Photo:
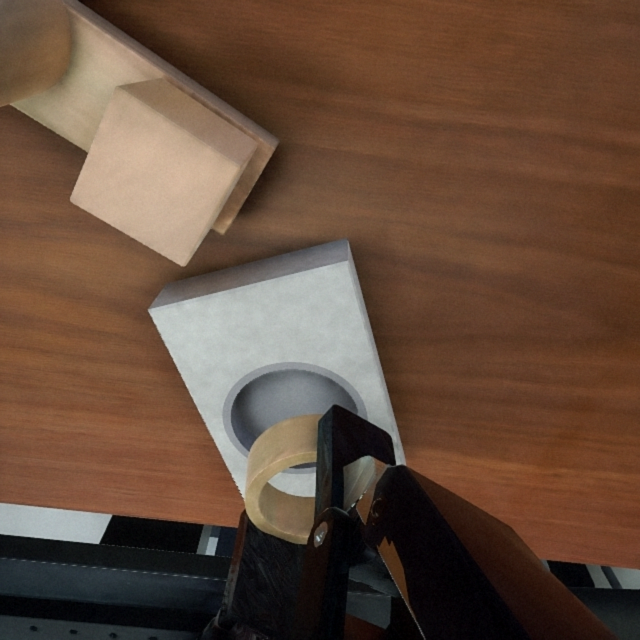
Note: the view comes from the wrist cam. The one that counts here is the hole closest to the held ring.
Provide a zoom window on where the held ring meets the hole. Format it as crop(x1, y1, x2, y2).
crop(210, 300, 490, 580)
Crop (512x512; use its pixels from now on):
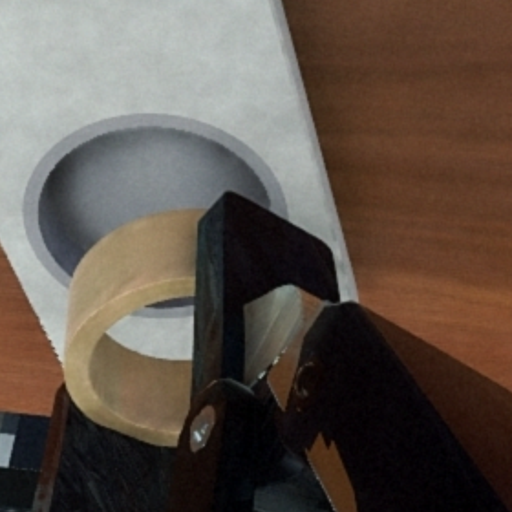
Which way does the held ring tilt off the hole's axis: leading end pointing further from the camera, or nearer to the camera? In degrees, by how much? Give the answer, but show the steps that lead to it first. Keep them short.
Leading end at (187, 294)
10 mm back along its center line: (191, 342)
If it were straight, that would be at (184, 340)
The difference has a component of 1.5 px further from the camera
At about 4.36 px/mm, that's 1.5 / 4.36 = 0.3 mm
Its tail end leans asin(0.3 / 10) = 2° that way, so its leading end points nearer to the camera
Answer: 2° nearer
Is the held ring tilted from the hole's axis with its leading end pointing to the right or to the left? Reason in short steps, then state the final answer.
Leading end at (187, 294)
10 mm back along its center line: (191, 342)
If it were straight, that would be at (184, 340)
The difference has a component of 6.6 px to the right
At about 6.18 px/mm, that's 6.6 / 6.18 = 1.1 mm
Its tail end leans asin(1.1 / 10) = 6° that way, so its leading end points to the left
Answer: left
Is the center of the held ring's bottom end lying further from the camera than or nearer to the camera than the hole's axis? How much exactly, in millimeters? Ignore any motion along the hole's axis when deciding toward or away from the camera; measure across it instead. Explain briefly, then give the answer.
Leading end at (187, 294), hole at (155, 223)
Gap along the axis ≈ 18.6 mm
Pushed straight in, it lands at (192, 222)
Its miss has a component of 4.4 px nearer to the camera
Scale that way ≈ 4.05 px/mm
Offset = 4.4 / 4.05 = 1.1 mm
Answer: 1.1 mm nearer
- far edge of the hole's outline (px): (148, 308)
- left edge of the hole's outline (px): (37, 213)
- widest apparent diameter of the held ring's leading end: 237 px
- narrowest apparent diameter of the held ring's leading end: 164 px
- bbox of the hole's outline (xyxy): [38, 126, 273, 308]
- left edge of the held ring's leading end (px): (68, 294)
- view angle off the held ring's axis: 48°
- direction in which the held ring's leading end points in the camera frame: [-0.07, -0.52, 0.85]
